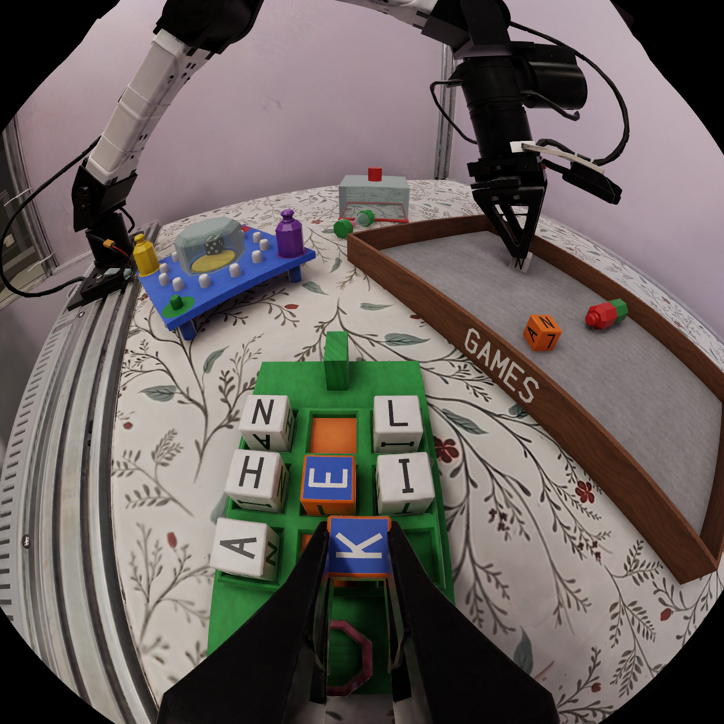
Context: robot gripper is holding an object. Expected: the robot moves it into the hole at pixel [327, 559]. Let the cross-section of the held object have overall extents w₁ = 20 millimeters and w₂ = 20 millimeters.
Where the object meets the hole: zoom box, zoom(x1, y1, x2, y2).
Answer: zoom(240, 480, 450, 690)
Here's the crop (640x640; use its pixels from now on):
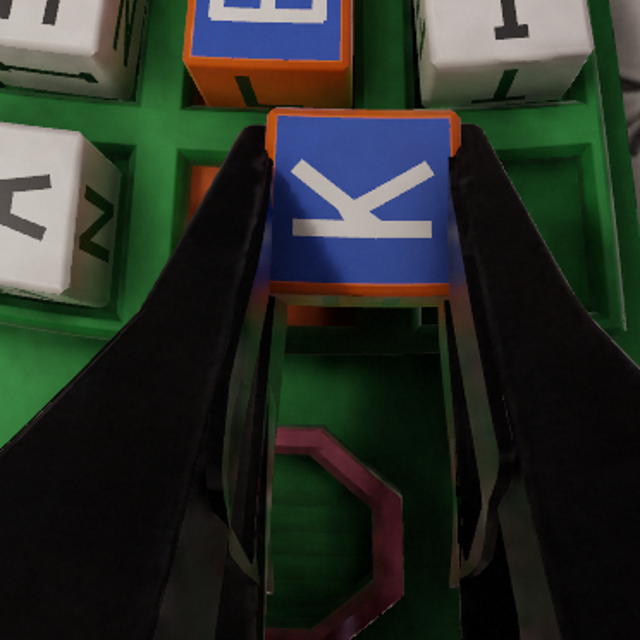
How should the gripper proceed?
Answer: Move the object 11.6 mm left and 1.3 mm toward the bottom of the picture. Then guide it straight in.
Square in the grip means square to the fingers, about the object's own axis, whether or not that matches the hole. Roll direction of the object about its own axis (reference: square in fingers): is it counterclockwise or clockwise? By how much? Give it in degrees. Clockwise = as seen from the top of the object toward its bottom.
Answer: Clockwise, 1 degree
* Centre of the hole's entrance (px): [267, 241]
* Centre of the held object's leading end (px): [361, 228]
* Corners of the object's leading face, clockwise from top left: [280, 148], [444, 150], [447, 307], [273, 304]
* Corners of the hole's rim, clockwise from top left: [179, 150], [362, 155], [363, 332], [168, 324]
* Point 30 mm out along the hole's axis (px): [236, 199]
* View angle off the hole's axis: 10 degrees
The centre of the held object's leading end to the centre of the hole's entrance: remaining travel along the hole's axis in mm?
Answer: Can't tell exactly from nearly end-on: probably 0 to 9 mm. A side view would settle it.
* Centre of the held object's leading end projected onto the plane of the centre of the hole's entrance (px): [361, 234]
